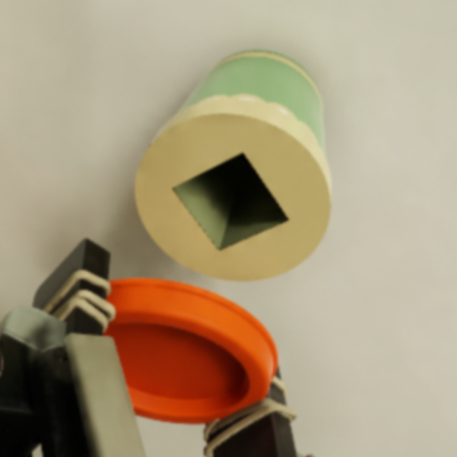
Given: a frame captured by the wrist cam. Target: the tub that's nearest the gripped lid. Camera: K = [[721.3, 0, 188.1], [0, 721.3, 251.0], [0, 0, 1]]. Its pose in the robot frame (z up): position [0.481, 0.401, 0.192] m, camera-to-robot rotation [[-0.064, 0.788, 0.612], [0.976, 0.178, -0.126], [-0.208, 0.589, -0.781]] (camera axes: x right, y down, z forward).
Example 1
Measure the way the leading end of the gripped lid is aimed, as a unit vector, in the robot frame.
[-0.22, -0.05, -0.97]

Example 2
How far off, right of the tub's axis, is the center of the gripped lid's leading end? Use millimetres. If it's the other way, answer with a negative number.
-3.7

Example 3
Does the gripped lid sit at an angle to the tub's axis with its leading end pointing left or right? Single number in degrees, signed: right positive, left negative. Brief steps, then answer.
Leading end at [168, 346]
10 mm back along its center line: [159, 383]
If it were straight, that would be at [157, 377]
The difference has a component of 3.6 px right
At about 4.43 px/mm, that's 3.6 / 4.43 = 0.8 mm
Its rear end leans asin(0.8 / 10) = 5° that way, so its leading end points left
Answer: -5

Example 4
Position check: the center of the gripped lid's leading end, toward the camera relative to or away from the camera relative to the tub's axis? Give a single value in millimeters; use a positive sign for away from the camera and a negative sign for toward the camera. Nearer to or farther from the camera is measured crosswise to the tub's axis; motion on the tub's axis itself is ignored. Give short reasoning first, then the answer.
Leading end at [168, 346], tub at [230, 204]
Gap along the axis ≈ 22.4 mm
Pushed straight on, it lands at [188, 286]
Its miss has a component of 91.2 px away from the camera
Scale that way ≈ 3.19 px/mm
Offset = 91.2 / 3.19 = 28.6 mm
Answer: 28.6

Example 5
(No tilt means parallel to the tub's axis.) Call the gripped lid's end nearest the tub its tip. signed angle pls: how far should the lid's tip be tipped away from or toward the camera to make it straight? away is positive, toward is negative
+12°

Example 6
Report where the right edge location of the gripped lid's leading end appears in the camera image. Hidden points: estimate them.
[274, 372]

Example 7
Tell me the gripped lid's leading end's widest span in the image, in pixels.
221 px

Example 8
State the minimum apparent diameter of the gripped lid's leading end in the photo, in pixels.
117 px

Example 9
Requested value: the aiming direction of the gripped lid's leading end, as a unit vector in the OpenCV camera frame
[0.17, -0.76, 0.63]

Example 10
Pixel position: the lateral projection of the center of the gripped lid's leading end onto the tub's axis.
[212, 261]
